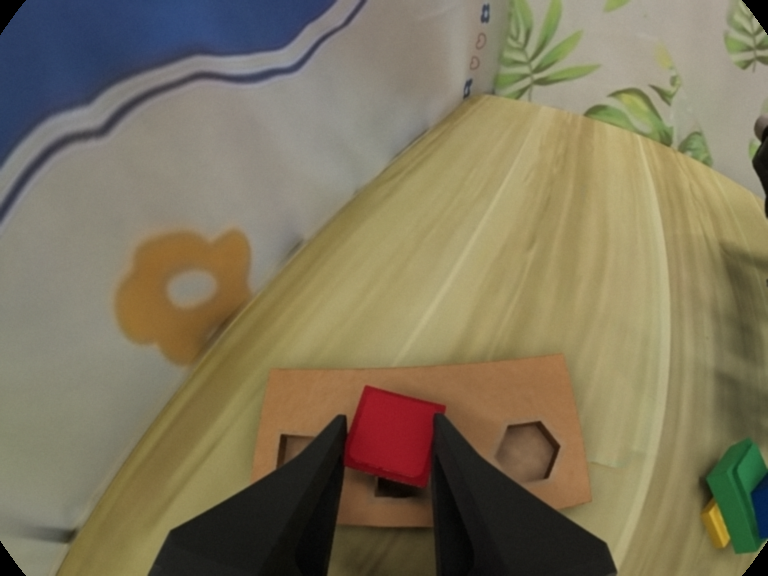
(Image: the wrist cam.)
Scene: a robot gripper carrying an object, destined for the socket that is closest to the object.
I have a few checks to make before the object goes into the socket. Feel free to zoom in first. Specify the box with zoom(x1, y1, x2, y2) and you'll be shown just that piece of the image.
zoom(330, 370, 490, 530)
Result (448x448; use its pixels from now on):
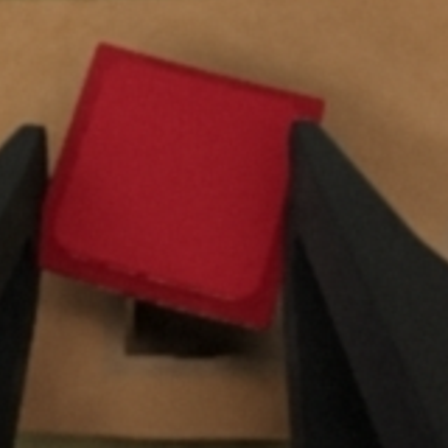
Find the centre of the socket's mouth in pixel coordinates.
[229, 258]
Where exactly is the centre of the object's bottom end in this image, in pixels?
[177, 193]
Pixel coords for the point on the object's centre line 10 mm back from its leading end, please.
[179, 181]
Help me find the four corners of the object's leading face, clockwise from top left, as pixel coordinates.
[101, 61], [314, 116], [260, 330], [31, 266]
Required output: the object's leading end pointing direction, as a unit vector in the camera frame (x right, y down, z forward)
[0.00, 0.59, 0.81]
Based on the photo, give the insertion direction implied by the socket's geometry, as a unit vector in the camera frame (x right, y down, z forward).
[0.13, 0.63, 0.76]
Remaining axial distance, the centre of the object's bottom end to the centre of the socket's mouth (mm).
Hard to tell from nearly end-on: about 17 to 33 mm. A look from the side would help.
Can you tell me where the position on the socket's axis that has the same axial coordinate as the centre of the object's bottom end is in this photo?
[219, 233]
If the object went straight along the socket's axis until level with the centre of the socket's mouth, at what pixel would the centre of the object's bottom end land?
[194, 225]
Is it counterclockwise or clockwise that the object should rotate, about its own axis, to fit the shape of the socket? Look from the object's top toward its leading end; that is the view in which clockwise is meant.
counterclockwise
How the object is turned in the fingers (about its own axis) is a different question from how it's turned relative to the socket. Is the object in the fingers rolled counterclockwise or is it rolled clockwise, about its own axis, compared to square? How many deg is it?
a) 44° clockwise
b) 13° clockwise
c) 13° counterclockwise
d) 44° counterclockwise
b
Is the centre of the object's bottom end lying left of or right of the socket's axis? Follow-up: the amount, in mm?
6 mm left
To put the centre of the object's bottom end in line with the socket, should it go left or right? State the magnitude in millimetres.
6 mm right
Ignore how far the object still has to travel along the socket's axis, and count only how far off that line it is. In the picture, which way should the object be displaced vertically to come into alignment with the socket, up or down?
Down
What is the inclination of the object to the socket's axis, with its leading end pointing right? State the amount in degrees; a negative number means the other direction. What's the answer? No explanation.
-7
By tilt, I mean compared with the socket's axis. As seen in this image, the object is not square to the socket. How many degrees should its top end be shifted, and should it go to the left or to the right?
7 degrees, to the left
